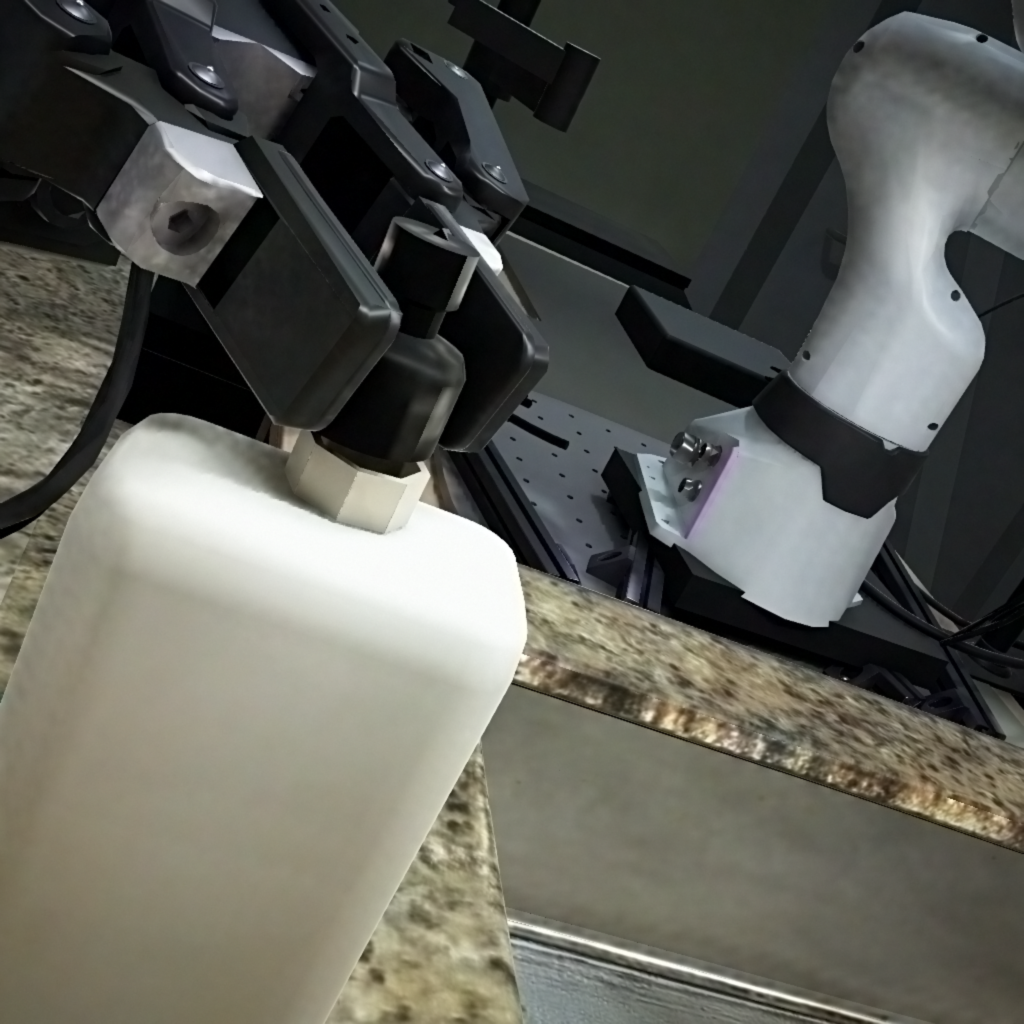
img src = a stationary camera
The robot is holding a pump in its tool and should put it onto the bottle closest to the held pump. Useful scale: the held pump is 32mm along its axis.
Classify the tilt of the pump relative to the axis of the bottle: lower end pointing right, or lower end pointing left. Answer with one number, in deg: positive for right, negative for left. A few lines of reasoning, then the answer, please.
Lower end at (358,426)
30 mm back along its center line: (437,239)
If it were straight, that would be at (441,241)
The difference has a component of 5.3 px left
At about 7.29 px/mm, that's 5.3 / 7.29 = 0.7 mm
Its tail end leans asin(0.7 / 30) = 1° that way, so its lower end points right
So: 1
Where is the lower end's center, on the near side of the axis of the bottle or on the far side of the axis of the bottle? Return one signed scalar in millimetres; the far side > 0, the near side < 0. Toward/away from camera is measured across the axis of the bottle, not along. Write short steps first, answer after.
Lower end at (358,426), bottle at (368,447)
Gap along the axis ≈ 1.8 mm
Pushed straight on, it lands at (353,437)
Its miss has a component of 3.2 px to the far side
Scale that way ≈ 2.45 px/mm
Offset = 3.2 / 2.45 = 1.3 mm
So: 1.3
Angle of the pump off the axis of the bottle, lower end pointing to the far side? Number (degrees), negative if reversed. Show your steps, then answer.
If it were straight, the pump would be seen about 69° from end-on
It's seen about 70° from end-on
Its tail end leans 70 - 69 = 1° to the far side, so its lower end points to the near side
So: -1
